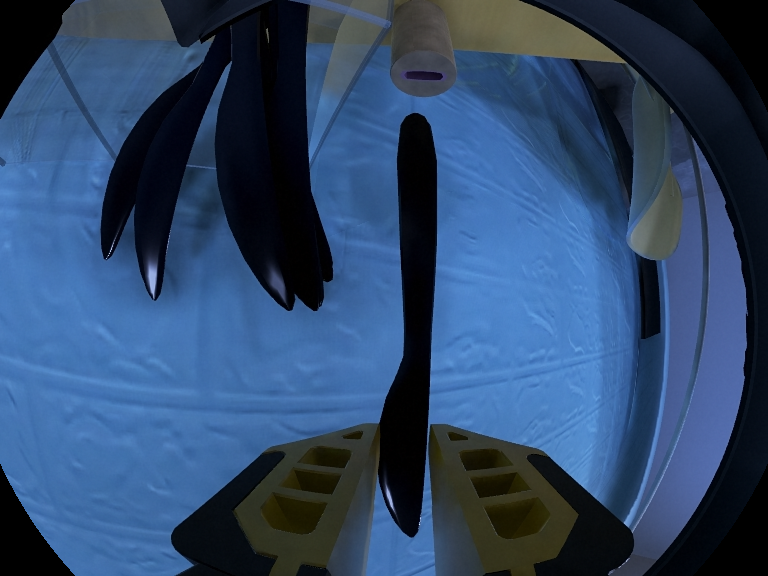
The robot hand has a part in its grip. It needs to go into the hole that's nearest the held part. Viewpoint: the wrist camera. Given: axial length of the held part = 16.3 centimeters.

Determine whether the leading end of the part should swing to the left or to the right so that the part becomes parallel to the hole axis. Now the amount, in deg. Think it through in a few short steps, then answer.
Leading end at (415, 114)
50 mm back along its center line: (414, 242)
If it were straight, that would be at (416, 239)
The difference has a component of 2.0 px to the left
At about 3.18 px/mm, that's 2.0 / 3.18 = 0.6 mm
Its rear end leans asin(0.6 / 50) = 1° that way, so its leading end points to the right
So: 1° left
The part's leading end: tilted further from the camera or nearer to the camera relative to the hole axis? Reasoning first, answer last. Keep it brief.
If it were straight, the part would be seen about 48° from end-on
It's seen about 53° from end-on
Its rear end leans 53 - 48 = 5° further from the camera, so its leading end points nearer to the camera
So: nearer
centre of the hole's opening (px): (423, 75)
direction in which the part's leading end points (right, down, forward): [0.04, -1.00, 0.06]
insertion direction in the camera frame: [0.04, -0.99, 0.13]
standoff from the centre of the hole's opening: 23.1 mm
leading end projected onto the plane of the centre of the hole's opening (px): (414, 76)
